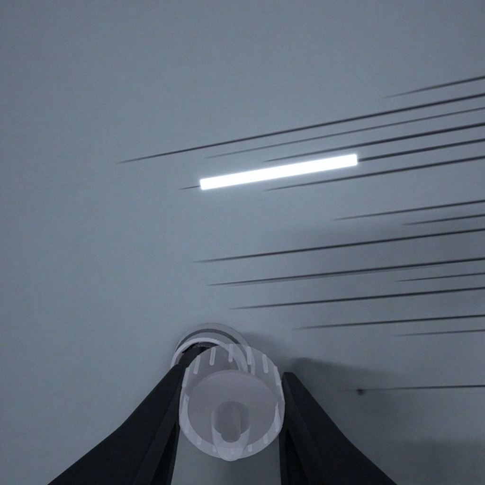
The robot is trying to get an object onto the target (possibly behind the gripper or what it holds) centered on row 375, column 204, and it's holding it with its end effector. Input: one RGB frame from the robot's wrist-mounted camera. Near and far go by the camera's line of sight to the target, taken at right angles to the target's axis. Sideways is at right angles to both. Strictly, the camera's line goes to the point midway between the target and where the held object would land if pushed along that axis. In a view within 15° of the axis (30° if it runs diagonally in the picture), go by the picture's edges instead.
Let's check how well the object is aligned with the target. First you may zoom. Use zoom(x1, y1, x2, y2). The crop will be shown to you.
zoom(140, 275, 350, 485)
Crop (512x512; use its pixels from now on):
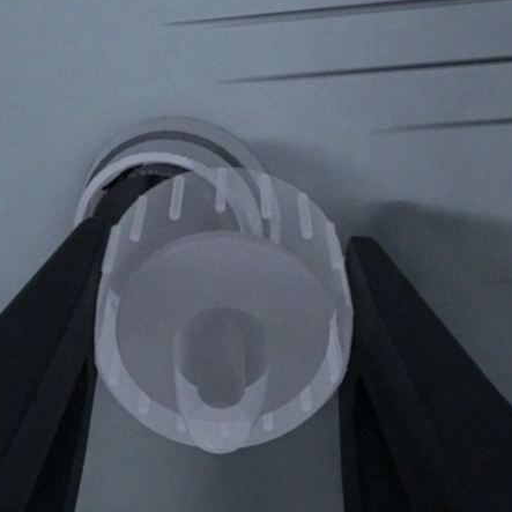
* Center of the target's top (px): (156, 245)
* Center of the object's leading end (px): (224, 275)
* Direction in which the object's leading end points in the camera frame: [-0.01, -0.23, 0.97]
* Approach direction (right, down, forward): [0.20, -0.08, 0.98]
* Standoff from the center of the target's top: 5.5 mm
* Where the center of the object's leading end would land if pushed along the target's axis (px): (234, 255)
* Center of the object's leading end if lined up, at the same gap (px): (143, 265)

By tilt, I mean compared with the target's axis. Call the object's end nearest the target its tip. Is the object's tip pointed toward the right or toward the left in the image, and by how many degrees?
Toward the left, 15°

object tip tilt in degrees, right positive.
-15

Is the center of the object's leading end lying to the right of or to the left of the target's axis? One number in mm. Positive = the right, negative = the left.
+9.5

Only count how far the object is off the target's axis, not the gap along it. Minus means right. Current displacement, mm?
-9.5 mm

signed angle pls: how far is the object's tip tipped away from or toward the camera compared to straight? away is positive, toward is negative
-2°

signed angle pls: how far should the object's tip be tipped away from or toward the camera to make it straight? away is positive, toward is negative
+2°
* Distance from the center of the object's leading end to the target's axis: 10.6 mm
